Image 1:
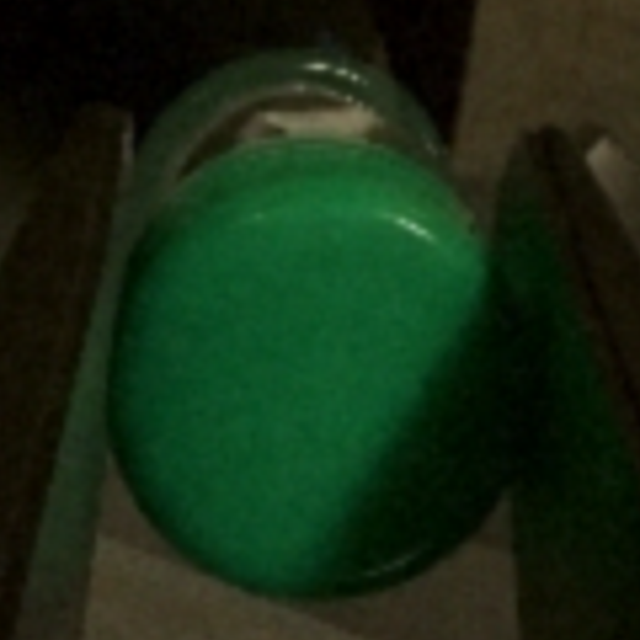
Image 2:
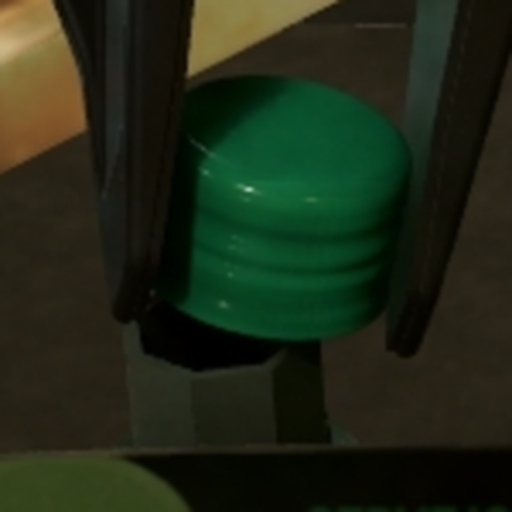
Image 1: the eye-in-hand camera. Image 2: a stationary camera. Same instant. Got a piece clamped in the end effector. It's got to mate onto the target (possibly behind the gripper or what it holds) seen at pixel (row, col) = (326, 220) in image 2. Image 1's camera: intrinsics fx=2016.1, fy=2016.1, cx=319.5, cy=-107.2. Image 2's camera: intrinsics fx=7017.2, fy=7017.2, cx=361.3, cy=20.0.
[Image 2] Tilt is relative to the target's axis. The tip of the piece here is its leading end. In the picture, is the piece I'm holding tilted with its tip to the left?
Yes

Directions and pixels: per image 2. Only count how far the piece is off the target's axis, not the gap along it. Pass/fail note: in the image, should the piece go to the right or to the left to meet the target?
To the left

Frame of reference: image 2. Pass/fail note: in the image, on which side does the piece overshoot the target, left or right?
Right

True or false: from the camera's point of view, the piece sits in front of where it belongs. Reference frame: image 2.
False

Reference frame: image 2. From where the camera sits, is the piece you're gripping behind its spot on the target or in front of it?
Behind
